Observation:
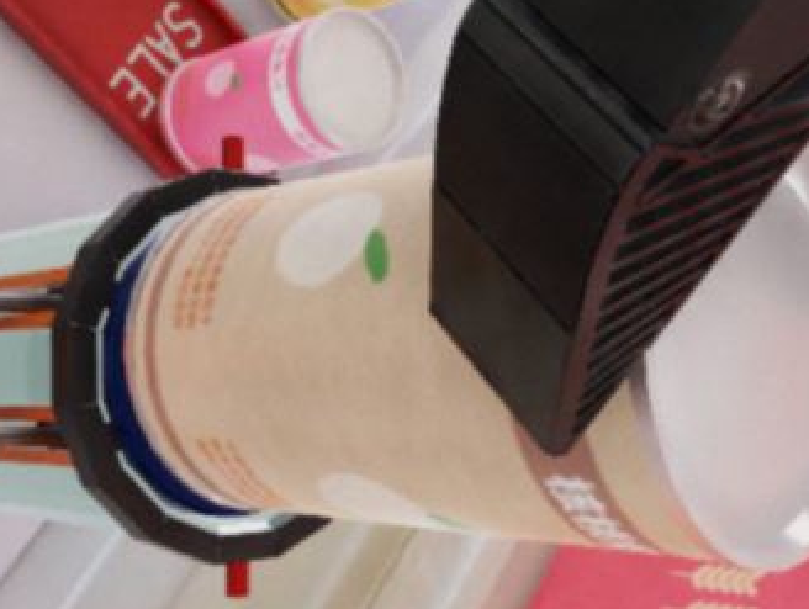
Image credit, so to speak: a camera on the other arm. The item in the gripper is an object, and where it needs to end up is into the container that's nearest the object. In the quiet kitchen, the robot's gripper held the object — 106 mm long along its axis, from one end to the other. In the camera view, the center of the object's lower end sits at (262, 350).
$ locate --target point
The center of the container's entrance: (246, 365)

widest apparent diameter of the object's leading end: 321 px
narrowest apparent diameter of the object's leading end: 252 px
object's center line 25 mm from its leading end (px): (351, 346)
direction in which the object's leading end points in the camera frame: [-0.70, 0.01, 0.72]
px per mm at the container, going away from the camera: 4.1
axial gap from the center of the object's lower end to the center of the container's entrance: 10 mm
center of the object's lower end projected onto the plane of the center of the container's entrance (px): (232, 351)
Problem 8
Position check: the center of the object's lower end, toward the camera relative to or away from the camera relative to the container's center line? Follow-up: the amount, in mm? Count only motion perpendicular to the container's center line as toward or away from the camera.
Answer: toward, 3 mm
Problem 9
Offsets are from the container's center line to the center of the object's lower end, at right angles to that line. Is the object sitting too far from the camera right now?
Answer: No
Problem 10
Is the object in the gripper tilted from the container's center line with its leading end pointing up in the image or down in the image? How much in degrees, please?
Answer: 0°
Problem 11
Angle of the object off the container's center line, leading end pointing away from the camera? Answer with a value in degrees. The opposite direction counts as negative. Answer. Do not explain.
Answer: -1
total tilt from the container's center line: 1°
